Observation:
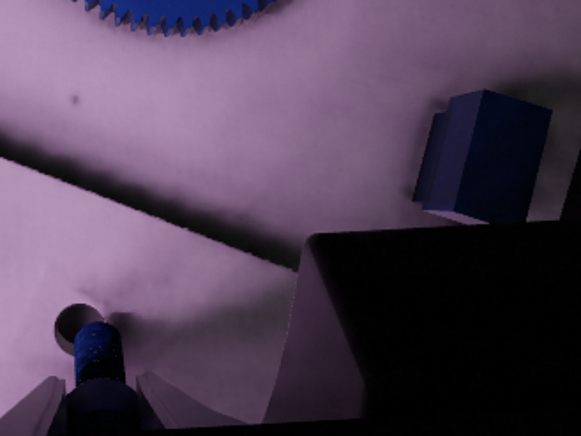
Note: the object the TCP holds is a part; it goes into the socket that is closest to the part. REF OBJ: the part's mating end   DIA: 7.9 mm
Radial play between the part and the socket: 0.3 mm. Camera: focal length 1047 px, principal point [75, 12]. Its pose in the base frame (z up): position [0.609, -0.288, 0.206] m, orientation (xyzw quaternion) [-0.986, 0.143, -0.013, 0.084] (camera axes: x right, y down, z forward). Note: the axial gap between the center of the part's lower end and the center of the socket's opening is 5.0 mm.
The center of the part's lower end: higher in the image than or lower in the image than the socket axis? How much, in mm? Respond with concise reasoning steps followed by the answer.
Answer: Leading end at [97, 341], socket at [80, 329]
Gap along the axis ≈ 5.0 mm
Pushed straight in, it lands at [97, 336]
Its miss has a component of 7.1 px down in the image
Scale that way ≈ 6.06 px/mm
Offset = 7.1 / 6.06 = 1.2 mm
Final answer: lower, 1.2 mm
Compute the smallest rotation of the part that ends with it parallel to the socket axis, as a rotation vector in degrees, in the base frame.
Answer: [-23, 6, 0]
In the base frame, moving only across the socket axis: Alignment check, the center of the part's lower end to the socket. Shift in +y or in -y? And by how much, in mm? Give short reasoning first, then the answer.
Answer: Move right ≈ -2.9 mm, along [0.96, -0.29, 0.00]
Move down in the image ≈ -1.2 mm, along [-0.29, -0.96, 0.00]
y: -2.9 × -0.29 + -1.2 × -0.96 = 2.0 mm
Final answer: +y, 2.0 mm
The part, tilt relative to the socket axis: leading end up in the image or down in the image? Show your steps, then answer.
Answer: Leading end at [97, 341]
20 mm back along its center line: [102, 414]
If it were straight, that would be at [100, 360]
The difference has a component of 56.1 px down in the image
At about 7.08 px/mm, that's 56.1 / 7.08 = 7.9 mm
Its back end leans asin(7.9 / 20) = 23° that way, so its leading end points up in the image
Final answer: up
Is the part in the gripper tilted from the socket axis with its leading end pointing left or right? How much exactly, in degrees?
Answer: left, 1°
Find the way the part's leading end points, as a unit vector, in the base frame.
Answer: [0.10, 0.38, -0.92]
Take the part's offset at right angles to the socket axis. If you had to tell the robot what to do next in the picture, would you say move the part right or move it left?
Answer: I'd say move it left.
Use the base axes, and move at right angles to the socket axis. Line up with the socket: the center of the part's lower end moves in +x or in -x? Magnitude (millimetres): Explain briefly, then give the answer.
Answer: Move right ≈ -2.9 mm, along [0.96, -0.29, 0.00]
Move down in the image ≈ -1.2 mm, along [-0.29, -0.96, 0.00]
x: -2.9 × 0.96 + -1.2 × -0.29 = -2.4 mm
Final answer: -x, 2.4 mm
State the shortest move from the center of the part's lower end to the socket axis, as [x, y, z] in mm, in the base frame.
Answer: [-2.4, 2.0, 0.0]
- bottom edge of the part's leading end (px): [97, 362]
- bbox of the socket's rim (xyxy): [54, 303, 105, 356]
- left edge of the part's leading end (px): [73, 341]
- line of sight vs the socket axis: 7°
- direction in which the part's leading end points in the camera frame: [-0.01, -0.24, 0.97]
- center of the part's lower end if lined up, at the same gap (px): [80, 333]
